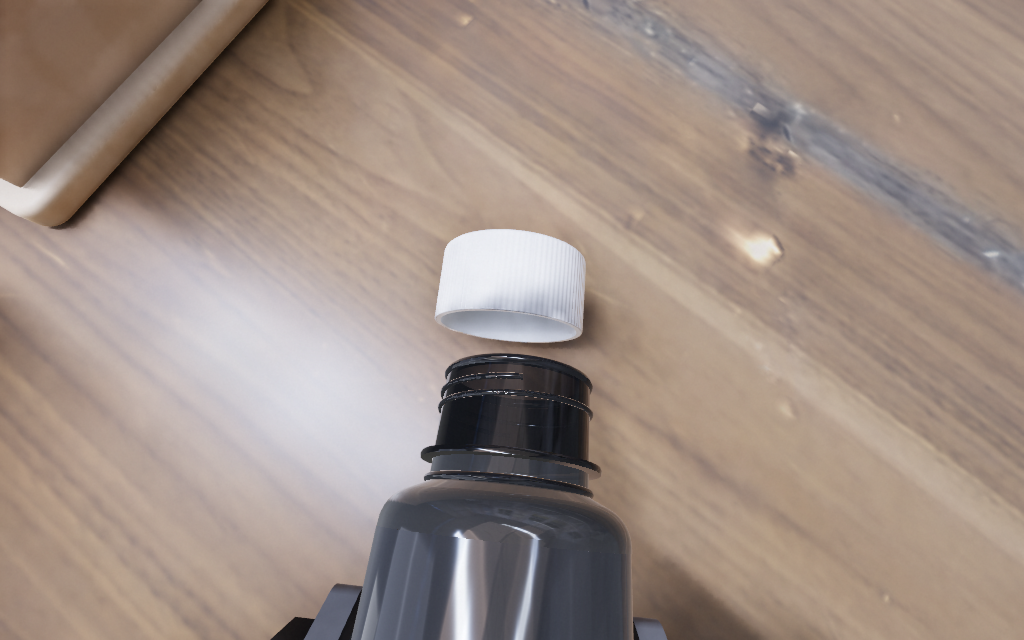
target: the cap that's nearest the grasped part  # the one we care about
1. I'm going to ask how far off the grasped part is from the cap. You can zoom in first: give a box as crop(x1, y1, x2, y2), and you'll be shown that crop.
crop(280, 80, 840, 640)
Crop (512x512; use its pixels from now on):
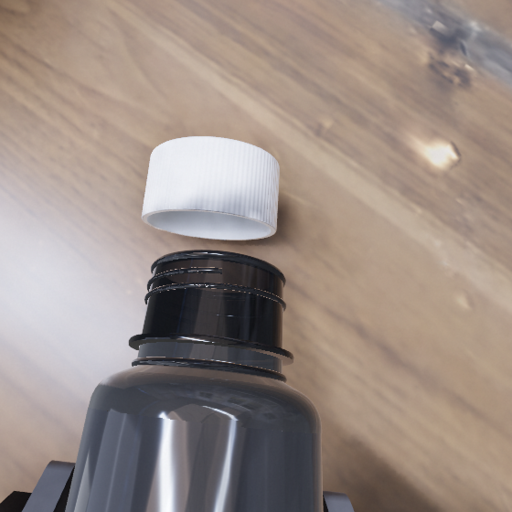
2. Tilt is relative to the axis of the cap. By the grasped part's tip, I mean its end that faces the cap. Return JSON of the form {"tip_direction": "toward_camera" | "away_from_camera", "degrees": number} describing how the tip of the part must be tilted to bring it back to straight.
{"tip_direction": "toward_camera", "degrees": 14}
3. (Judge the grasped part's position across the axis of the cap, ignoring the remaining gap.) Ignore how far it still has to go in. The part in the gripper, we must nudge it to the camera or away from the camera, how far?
Away from the camera, 8.3 mm.
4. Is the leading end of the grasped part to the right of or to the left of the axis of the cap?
Right
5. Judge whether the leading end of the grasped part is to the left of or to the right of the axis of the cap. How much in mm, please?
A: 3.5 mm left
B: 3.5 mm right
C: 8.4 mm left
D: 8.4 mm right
B
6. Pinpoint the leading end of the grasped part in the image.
[217, 274]
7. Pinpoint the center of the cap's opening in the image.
[208, 226]
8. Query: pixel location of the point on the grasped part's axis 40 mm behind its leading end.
[199, 469]
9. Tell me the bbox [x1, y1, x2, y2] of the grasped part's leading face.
[151, 247, 285, 293]
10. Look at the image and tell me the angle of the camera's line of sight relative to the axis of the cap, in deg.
78 degrees
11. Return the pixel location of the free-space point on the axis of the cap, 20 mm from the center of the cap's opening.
[201, 301]
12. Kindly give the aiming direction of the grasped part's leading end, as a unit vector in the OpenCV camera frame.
[0.10, -0.88, 0.46]
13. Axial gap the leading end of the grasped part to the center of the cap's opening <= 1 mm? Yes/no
No
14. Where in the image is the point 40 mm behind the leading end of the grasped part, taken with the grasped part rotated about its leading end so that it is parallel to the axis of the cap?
[201, 456]
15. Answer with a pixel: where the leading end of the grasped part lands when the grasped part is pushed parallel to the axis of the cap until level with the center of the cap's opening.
[222, 221]
